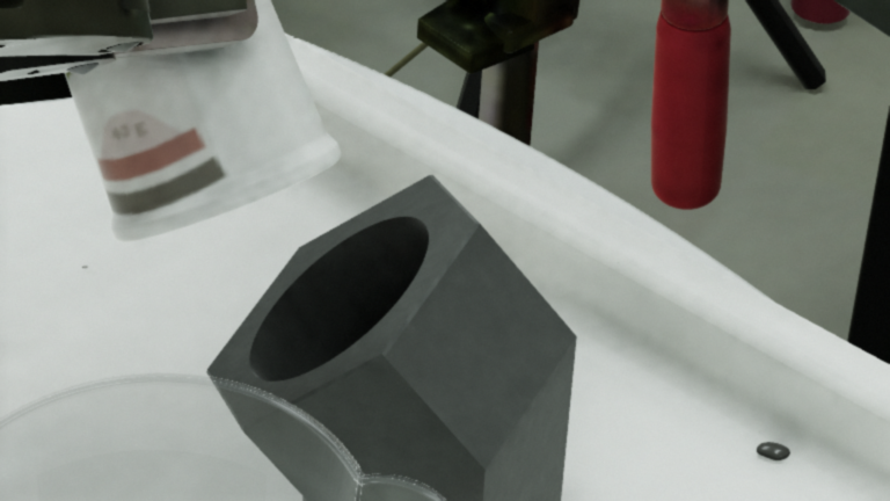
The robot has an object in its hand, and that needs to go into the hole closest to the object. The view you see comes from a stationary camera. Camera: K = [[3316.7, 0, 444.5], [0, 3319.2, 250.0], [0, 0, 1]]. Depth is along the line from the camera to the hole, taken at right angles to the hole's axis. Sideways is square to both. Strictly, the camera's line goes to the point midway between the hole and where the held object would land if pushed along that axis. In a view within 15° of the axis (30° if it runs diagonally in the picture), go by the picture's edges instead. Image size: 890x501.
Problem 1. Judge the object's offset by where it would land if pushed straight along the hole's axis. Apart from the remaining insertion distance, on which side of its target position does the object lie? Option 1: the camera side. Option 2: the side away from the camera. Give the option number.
1
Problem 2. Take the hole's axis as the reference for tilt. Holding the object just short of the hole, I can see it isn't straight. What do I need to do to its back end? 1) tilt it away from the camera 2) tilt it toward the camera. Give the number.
2
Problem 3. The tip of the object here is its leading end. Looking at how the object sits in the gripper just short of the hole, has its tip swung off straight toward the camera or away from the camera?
Its tip has swung 15° toward the camera.
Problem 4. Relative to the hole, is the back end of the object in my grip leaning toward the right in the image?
Yes
